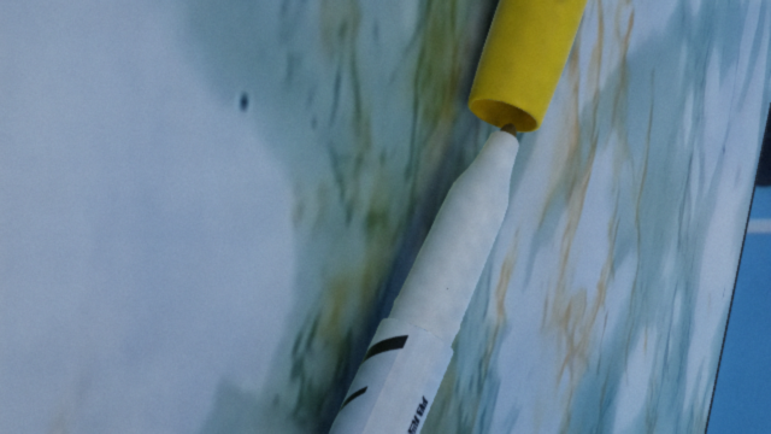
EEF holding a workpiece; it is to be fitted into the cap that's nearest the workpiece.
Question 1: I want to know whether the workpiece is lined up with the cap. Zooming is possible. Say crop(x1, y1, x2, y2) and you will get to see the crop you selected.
crop(360, 60, 640, 340)
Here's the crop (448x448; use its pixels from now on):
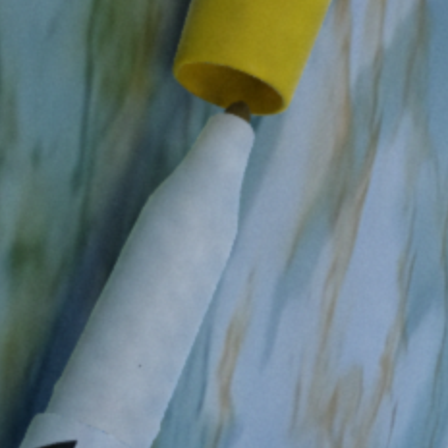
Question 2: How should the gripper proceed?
Swing the workpiece's rear end 4.6° right and 6.6° away from the camera, pivoting on its leading end. Shift the workpiece 0.001 m left. Then slide it straight in.
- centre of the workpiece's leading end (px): (243, 102)
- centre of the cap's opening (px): (229, 88)
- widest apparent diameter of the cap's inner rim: 109 px
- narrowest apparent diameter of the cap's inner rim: 39 px
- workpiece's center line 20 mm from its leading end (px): (153, 303)
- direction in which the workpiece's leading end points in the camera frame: [0.41, -0.85, 0.32]
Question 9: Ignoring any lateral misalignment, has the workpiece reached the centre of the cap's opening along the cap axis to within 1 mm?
yes
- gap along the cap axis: 0.001 m
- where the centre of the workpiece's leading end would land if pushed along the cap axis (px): (245, 96)
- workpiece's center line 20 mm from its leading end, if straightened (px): (169, 317)
